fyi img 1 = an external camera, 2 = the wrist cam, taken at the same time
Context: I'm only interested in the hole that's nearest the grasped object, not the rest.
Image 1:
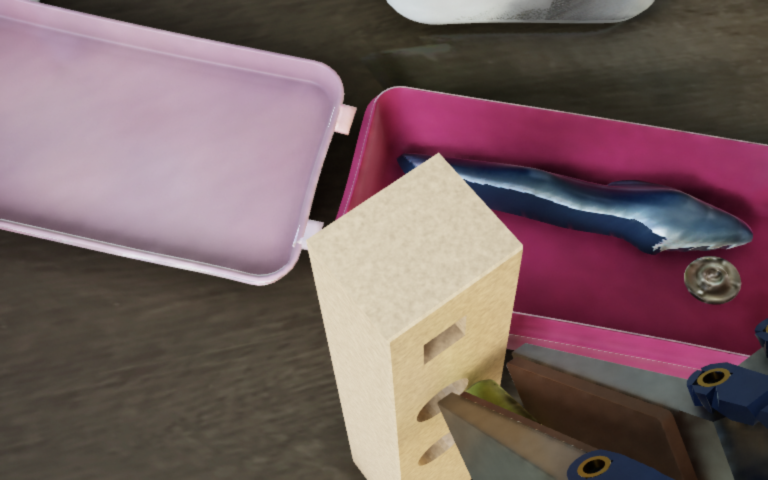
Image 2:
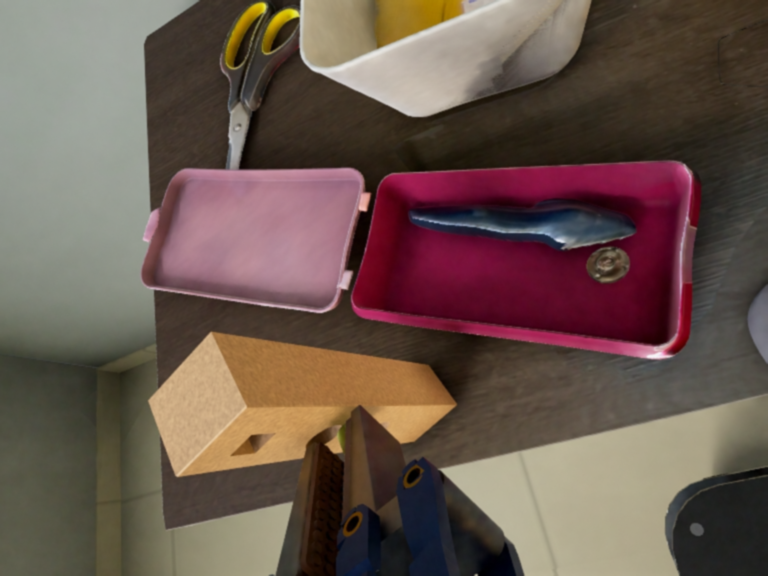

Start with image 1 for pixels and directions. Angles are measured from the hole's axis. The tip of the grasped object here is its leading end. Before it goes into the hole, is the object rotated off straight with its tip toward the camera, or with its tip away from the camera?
It's rotated with its tip away from the camera.
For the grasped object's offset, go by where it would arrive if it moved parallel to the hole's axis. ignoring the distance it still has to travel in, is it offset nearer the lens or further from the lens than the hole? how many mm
further from the lens, 8.9 mm
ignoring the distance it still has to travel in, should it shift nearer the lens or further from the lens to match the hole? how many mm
nearer the lens, 8.9 mm
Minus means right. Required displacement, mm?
6.1 mm
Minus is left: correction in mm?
-6.1 mm
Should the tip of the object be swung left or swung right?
It should be swung right.
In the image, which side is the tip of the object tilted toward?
Left
